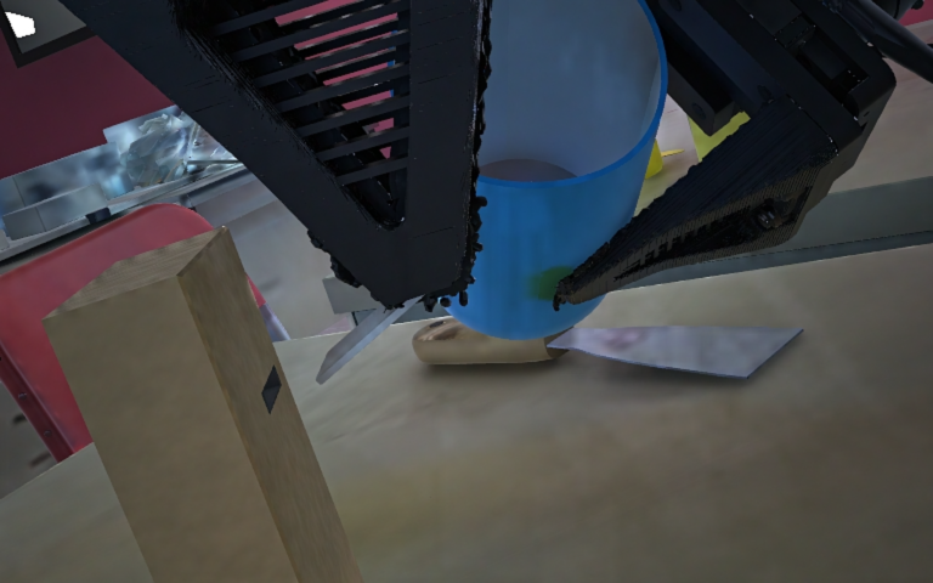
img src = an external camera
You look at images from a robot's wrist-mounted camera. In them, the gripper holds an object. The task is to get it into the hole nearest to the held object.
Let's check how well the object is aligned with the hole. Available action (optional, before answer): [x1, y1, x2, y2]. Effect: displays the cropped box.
[210, 280, 430, 500]
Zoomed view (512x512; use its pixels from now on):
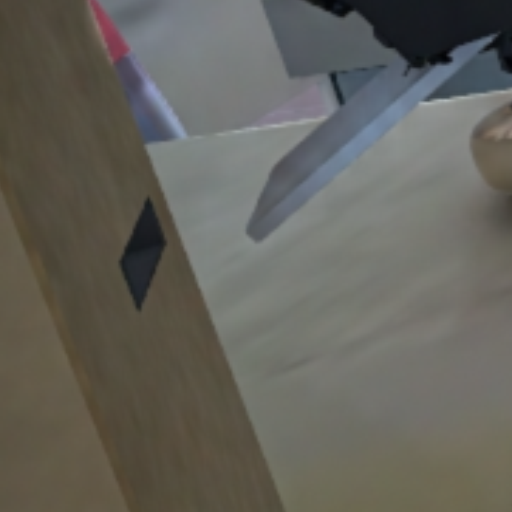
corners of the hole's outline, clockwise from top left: x=147, y=204, x=162, y=243, x=139, y=302, x=123, y=261
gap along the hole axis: 10 mm
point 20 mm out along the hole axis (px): x=382, y=174

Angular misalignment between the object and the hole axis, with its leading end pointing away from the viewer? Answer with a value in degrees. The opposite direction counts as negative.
18

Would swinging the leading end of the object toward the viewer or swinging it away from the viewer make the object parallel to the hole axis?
toward

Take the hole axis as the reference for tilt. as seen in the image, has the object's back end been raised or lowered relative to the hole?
it's been raised.

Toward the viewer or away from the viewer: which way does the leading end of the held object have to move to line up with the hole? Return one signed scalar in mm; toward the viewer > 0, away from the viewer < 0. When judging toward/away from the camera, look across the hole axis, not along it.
1

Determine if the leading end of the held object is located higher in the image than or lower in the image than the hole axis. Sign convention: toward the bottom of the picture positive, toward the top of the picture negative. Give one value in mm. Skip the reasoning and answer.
-1
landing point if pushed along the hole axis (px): x=145, y=244
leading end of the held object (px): x=263, y=206
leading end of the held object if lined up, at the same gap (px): x=262, y=213
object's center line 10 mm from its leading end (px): x=350, y=130
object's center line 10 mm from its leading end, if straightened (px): x=382, y=167
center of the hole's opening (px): x=143, y=252

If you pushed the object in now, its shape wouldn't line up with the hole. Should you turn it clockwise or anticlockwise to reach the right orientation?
Turn it clockwise.

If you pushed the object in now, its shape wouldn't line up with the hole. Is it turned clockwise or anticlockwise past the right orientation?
It's turned anticlockwise past it.
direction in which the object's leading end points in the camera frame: [-0.72, 0.62, 0.31]
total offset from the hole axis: 2 mm
